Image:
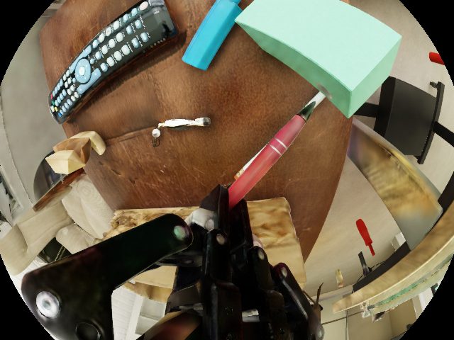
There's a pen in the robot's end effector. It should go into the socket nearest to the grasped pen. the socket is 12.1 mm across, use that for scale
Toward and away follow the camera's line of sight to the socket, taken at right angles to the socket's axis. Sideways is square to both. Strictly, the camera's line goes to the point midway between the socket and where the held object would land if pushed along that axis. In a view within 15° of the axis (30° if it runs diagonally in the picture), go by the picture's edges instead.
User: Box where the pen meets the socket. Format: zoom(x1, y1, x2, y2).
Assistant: zoom(270, 40, 370, 140)
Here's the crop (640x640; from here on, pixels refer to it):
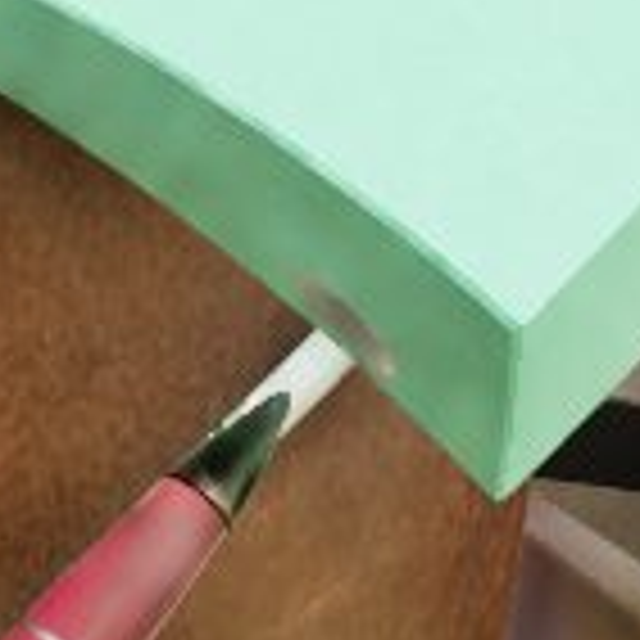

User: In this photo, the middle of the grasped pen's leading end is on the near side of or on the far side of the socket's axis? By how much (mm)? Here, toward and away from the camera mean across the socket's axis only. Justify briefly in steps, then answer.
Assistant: Leading end at (290, 389), socket at (348, 326)
Gap along the axis ≈ 8.1 mm
Pushed straight in, it lands at (344, 337)
Its miss has a component of 10.0 px to the far side
Scale that way ≈ 2.16 px/mm
Offset = 10.0 / 2.16 = 4.6 mm
Answer: 4.6 mm to the far side

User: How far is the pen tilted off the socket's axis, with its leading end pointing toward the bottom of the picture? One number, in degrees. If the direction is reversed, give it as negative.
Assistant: -5

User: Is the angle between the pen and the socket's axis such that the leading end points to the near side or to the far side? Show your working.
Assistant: If it were straight, the pen would be seen about 81° from end-on
It's seen about 64° from end-on
Its back end leans 81 - 64 = 17° to the near side, so its leading end points to the far side
Answer: far side

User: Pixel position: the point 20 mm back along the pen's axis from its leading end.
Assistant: (175, 529)

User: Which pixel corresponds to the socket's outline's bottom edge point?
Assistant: (392, 373)

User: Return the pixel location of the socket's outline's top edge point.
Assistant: (302, 281)

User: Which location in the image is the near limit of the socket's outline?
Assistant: (358, 316)

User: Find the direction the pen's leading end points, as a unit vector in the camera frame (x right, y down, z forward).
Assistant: [0.64, -0.74, -0.20]

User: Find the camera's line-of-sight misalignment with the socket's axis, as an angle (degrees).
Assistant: 76

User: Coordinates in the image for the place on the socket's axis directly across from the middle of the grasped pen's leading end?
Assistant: (292, 381)

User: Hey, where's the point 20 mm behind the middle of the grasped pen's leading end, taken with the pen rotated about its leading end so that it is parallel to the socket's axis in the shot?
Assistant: (155, 520)
